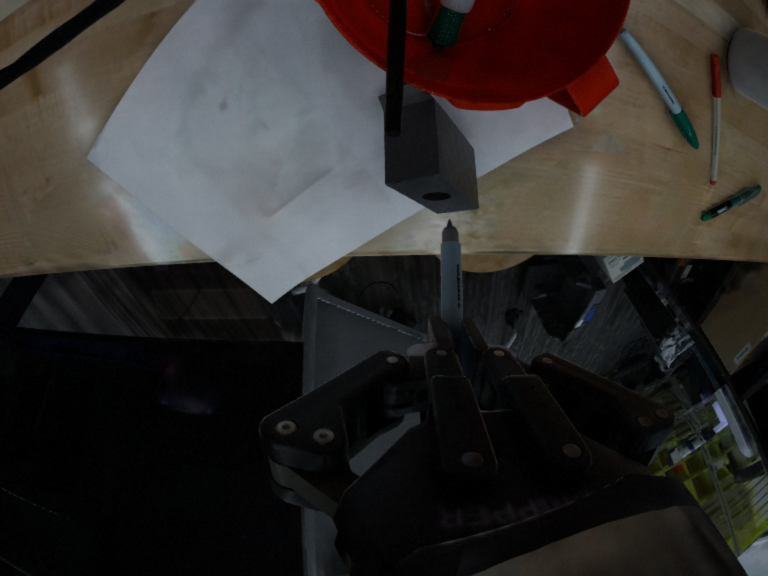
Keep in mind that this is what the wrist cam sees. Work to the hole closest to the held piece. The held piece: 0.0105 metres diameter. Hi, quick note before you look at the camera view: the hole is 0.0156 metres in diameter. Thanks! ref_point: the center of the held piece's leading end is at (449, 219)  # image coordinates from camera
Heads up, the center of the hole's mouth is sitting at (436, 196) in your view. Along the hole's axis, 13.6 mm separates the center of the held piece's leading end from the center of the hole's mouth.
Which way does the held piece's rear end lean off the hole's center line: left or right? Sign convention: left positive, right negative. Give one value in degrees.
0.5

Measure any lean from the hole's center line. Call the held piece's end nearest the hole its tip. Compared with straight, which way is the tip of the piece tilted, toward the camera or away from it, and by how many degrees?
Away from the camera, 15.4°

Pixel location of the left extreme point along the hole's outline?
(422, 197)

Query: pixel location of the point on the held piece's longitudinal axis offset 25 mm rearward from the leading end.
(451, 263)

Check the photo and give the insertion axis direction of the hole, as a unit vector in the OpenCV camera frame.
[-0.02, -1.00, 0.03]

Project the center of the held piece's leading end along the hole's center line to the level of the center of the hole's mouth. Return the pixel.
(448, 194)
